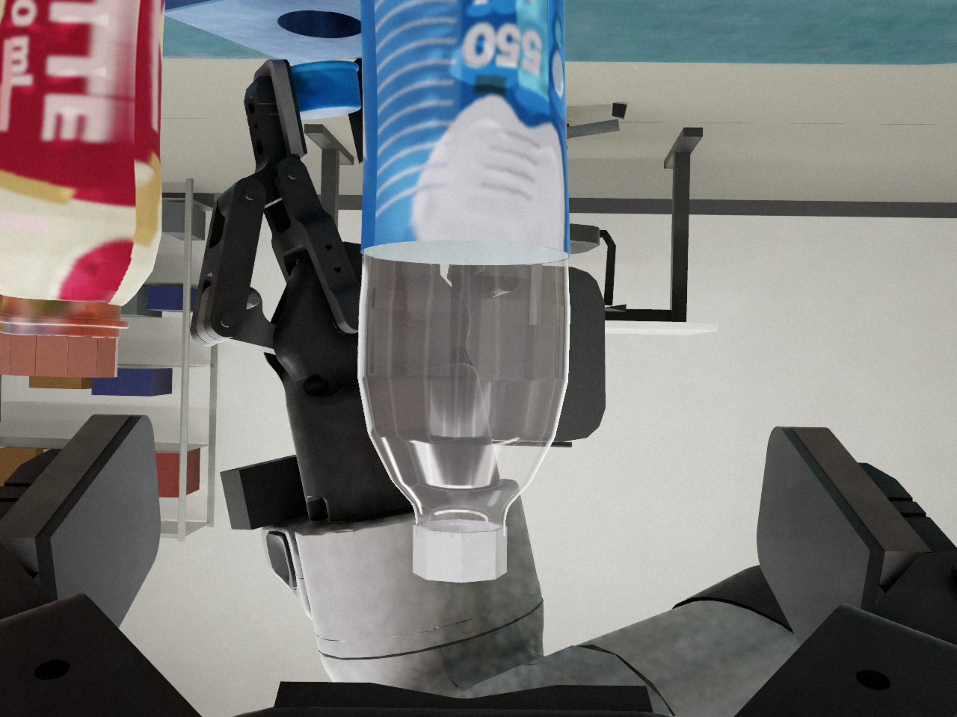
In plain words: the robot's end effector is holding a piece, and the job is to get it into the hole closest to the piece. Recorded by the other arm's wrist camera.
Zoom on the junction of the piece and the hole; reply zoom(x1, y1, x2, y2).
zoom(240, 0, 410, 170)
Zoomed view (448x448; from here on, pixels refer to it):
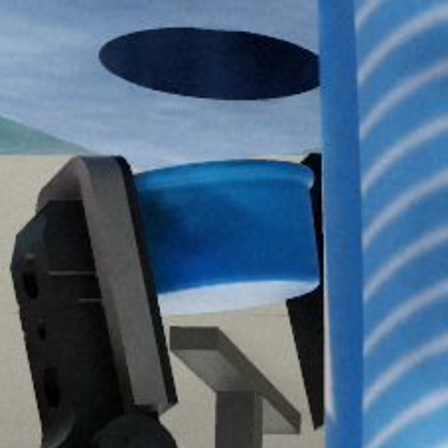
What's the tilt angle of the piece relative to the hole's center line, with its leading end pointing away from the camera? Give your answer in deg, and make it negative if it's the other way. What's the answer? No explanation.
-4
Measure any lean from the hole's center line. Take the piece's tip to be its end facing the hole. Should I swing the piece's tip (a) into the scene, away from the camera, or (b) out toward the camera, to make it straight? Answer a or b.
a
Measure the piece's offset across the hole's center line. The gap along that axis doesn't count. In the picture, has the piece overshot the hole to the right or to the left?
It has overshot to the left.
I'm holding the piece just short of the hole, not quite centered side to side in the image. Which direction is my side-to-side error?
Leftward.
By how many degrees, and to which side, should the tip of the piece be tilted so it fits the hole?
10° to the right
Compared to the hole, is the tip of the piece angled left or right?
Left.
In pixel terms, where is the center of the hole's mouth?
(215, 65)
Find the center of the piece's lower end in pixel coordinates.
(203, 179)
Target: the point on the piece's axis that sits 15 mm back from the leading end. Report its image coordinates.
(218, 281)
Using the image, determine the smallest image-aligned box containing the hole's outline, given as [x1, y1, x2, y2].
[98, 26, 330, 100]
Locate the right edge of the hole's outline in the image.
(331, 73)
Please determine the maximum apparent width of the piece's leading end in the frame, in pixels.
222 px
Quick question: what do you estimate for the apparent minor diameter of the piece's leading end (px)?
44 px
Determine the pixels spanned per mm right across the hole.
6.9
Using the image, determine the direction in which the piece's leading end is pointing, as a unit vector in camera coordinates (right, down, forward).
[-0.13, -0.99, -0.09]
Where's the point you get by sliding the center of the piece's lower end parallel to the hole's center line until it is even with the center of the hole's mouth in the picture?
(205, 69)
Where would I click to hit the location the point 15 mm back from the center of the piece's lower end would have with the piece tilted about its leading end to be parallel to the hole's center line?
(201, 280)
